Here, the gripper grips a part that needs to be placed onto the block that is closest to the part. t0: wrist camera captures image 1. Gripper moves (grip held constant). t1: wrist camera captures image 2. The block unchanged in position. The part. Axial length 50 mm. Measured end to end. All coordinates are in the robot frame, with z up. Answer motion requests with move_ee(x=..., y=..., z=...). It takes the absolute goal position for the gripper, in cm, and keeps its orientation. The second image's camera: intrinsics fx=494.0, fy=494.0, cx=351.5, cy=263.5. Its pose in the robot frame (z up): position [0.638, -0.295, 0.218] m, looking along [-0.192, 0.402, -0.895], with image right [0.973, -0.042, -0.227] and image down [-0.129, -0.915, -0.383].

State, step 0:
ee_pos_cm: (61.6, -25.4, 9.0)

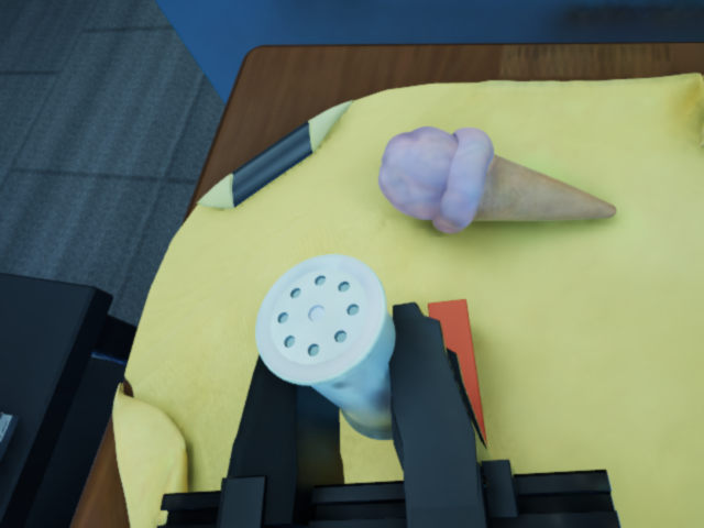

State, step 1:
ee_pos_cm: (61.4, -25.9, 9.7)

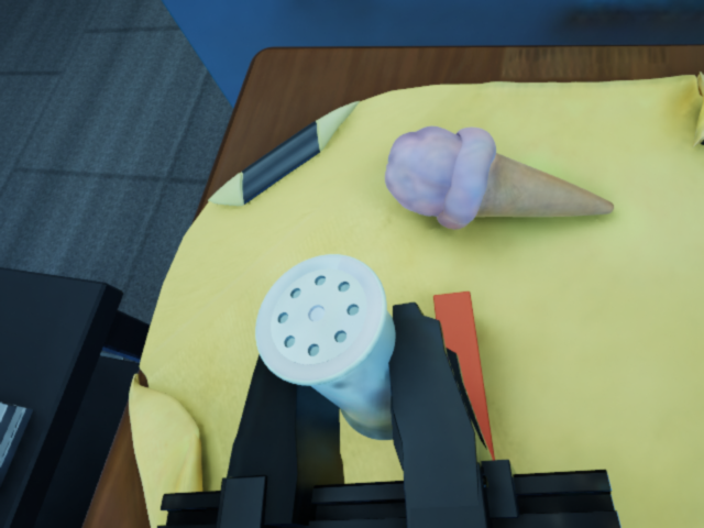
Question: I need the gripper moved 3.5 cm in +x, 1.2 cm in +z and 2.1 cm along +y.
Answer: move_ee(x=64.9, y=-23.8, z=10.9)

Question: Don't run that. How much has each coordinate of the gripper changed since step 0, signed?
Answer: (-0.2, -0.5, 0.7)
